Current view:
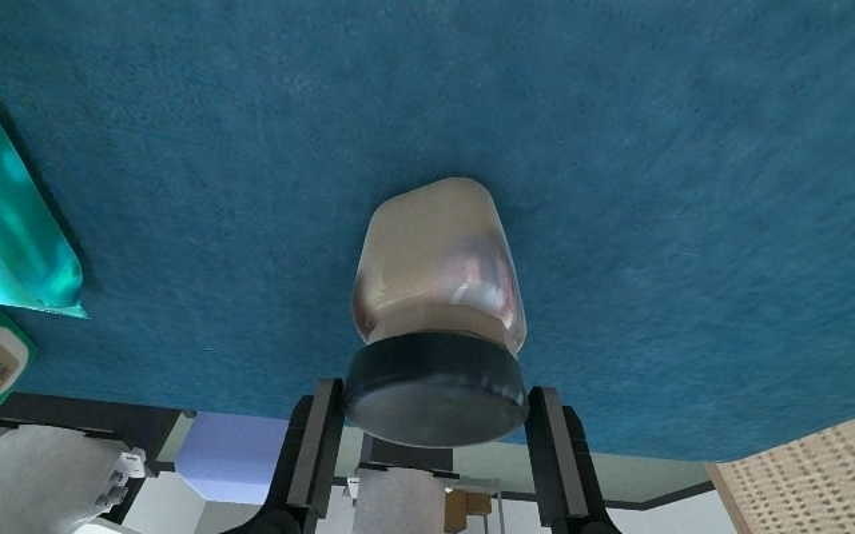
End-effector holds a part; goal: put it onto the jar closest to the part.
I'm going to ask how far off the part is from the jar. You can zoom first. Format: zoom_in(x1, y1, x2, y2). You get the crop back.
zoom_in(290, 190, 600, 500)
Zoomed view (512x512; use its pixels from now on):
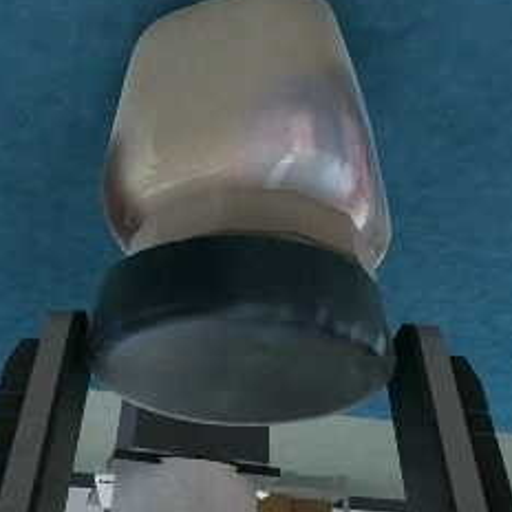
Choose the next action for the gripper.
Shift the part 2.4 mm to the right and 5.3 mm away from the viewer. Then slide it straight on.
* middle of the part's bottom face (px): [239, 316]
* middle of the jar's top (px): [249, 300]
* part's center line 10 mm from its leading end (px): [238, 360]
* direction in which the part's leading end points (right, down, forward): [0.03, -0.72, 0.70]
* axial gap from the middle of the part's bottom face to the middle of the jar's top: 7.0 mm
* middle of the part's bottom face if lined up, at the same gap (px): [249, 327]
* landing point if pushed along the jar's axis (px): [239, 289]
